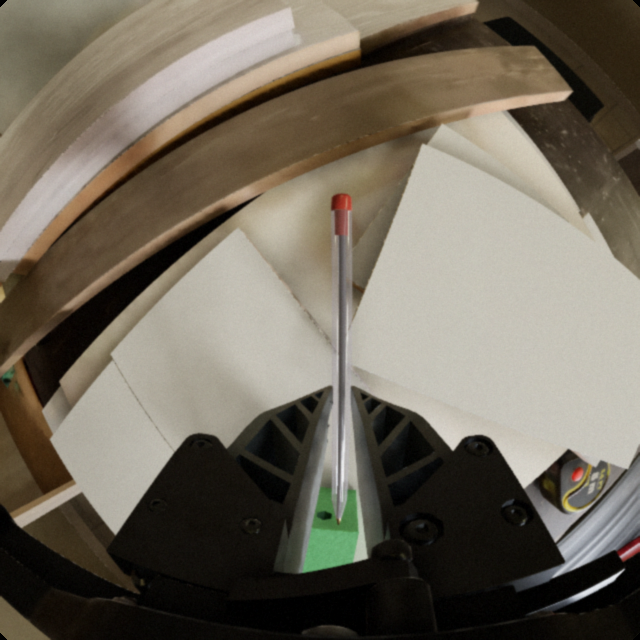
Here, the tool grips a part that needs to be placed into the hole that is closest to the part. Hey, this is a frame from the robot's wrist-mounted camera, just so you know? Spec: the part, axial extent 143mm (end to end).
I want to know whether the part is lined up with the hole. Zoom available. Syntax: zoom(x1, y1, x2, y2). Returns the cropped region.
zoom(280, 460, 390, 570)
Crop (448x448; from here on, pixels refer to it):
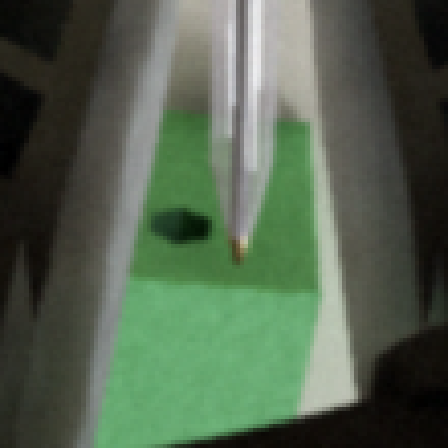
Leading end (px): (238, 264)
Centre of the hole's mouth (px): (180, 225)
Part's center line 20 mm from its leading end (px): (241, 150)
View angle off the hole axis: 54°
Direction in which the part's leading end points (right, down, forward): [0.01, 0.98, 0.19]
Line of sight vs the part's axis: 41°
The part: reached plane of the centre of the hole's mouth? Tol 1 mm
Yes
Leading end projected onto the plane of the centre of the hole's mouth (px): (237, 268)
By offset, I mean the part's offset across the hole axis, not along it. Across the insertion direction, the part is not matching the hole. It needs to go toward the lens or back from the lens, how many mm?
Back from the lens, 8 mm.
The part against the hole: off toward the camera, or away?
toward the camera
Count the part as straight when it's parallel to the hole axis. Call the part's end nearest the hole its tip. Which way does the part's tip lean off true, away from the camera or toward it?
Away
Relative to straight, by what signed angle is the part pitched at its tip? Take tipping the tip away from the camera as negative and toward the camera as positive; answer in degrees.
-12°
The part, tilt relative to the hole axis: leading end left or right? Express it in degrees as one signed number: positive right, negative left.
4
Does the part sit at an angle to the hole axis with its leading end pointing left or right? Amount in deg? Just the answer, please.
Right, 4°
